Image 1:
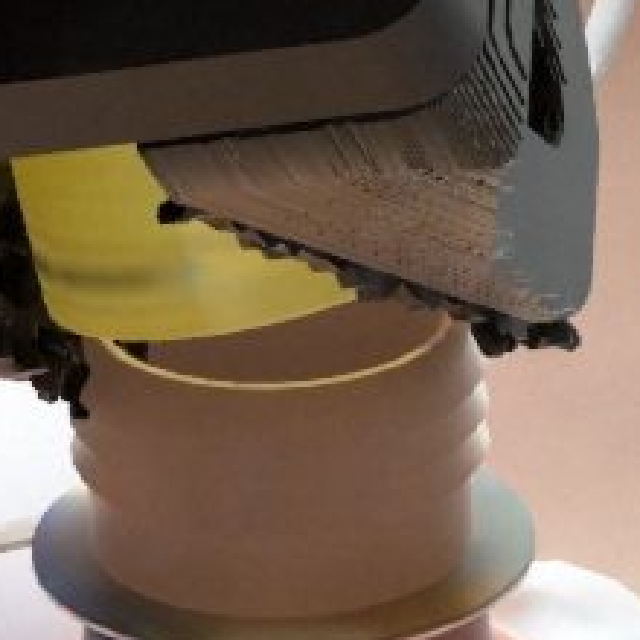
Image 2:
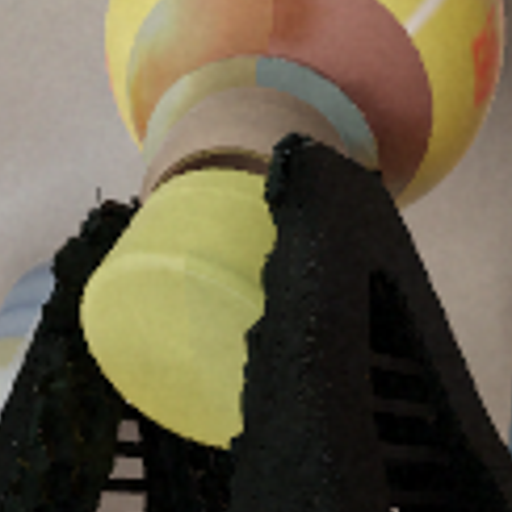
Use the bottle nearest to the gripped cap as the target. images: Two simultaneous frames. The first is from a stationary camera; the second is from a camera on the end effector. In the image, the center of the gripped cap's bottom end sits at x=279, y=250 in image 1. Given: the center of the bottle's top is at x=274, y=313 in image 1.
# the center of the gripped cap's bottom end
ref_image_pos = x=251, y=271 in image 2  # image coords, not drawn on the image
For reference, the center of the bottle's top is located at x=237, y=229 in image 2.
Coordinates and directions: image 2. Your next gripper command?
Swing the gripped cap's rear end 10.7° right and 8.6° towards the camera, pivoting on its leading end. Move the gripped cap 3.3 mm left and 1.2 mm towards the camera. Then guide it straight on.
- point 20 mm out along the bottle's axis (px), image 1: x=263, y=24
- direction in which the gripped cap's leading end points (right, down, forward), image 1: [0.26, 0.93, 0.25]
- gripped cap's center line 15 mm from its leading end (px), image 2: x=199, y=352
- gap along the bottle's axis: 5.9 mm
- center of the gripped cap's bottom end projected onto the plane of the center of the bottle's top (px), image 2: x=259, y=244
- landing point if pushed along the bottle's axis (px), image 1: x=282, y=334
